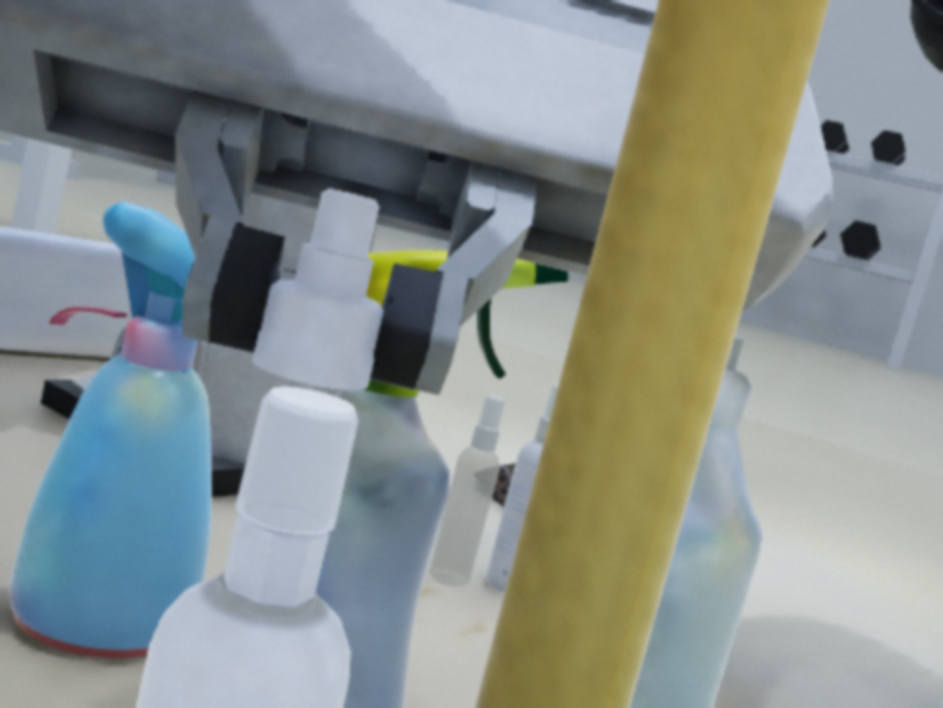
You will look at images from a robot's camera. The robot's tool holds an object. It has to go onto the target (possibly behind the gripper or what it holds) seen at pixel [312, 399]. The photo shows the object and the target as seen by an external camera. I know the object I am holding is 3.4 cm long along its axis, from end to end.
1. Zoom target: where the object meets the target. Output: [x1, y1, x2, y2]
[140, 110, 480, 450]
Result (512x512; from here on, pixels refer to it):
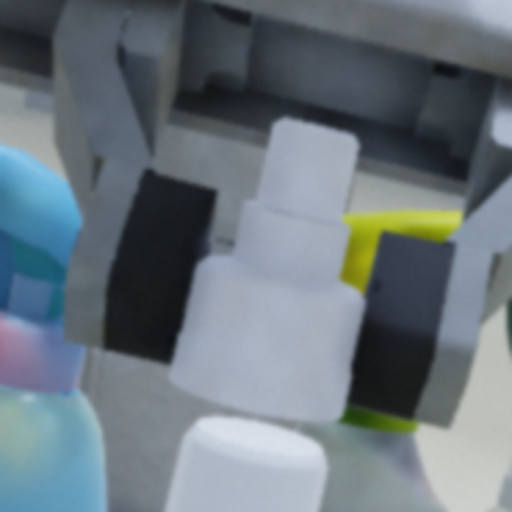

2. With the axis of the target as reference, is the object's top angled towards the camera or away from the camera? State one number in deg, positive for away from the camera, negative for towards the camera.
0

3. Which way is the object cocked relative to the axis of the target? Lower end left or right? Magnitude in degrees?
0°

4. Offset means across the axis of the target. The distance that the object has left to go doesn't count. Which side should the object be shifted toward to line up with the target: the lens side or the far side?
the lens side

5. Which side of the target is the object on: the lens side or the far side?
the far side
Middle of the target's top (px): (259, 435)
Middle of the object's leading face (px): (256, 395)
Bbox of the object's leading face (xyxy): [169, 371, 342, 421]
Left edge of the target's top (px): (191, 420)
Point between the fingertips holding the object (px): (262, 370)
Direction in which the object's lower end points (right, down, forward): [-0.24, 0.96, 0.14]
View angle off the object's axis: 79°
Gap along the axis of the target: 2.7 mm
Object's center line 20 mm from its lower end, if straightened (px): (293, 238)
